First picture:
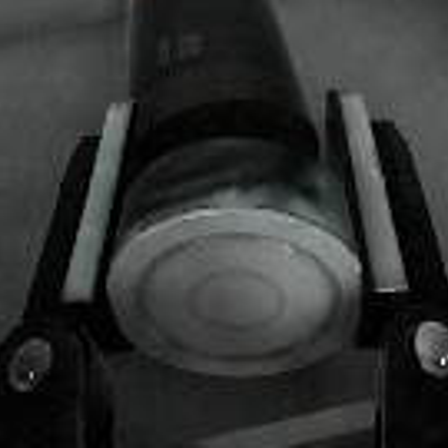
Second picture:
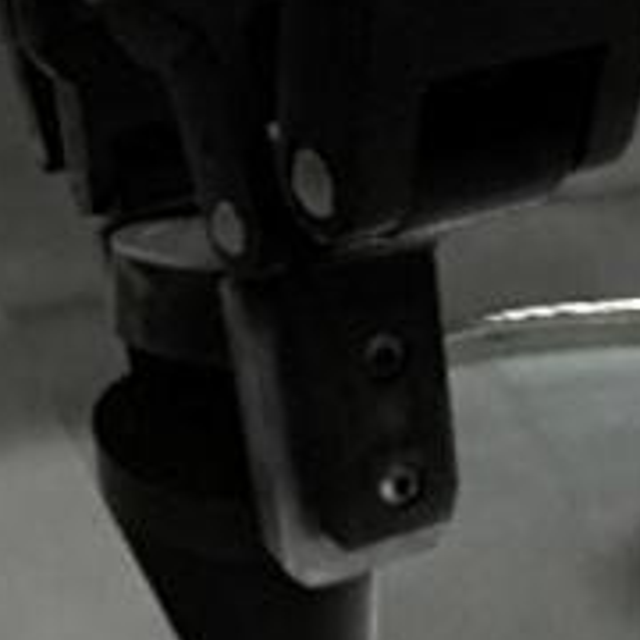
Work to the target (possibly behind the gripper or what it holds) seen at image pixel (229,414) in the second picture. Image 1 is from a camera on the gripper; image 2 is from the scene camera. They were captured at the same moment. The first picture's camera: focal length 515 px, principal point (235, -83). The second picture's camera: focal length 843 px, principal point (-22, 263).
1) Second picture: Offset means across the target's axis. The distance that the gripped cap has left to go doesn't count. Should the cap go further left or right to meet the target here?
left

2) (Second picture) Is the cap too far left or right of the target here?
right

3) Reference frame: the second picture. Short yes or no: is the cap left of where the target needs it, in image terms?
No

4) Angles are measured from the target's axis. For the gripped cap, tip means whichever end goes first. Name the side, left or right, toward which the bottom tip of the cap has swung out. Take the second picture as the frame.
left

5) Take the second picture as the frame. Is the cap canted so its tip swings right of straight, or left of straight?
Left

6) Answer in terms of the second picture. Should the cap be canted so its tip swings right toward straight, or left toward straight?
Right

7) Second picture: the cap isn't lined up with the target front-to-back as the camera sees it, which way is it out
back, away from the camera

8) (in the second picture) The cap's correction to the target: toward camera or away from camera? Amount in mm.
Toward camera, 1.2 mm.

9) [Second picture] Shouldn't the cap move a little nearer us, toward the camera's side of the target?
Yes

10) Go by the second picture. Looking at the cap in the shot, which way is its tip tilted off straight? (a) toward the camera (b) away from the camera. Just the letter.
a

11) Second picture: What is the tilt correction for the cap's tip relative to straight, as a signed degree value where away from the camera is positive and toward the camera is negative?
+11.4°

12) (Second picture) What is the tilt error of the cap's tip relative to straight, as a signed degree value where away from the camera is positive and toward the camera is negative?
-11.4°
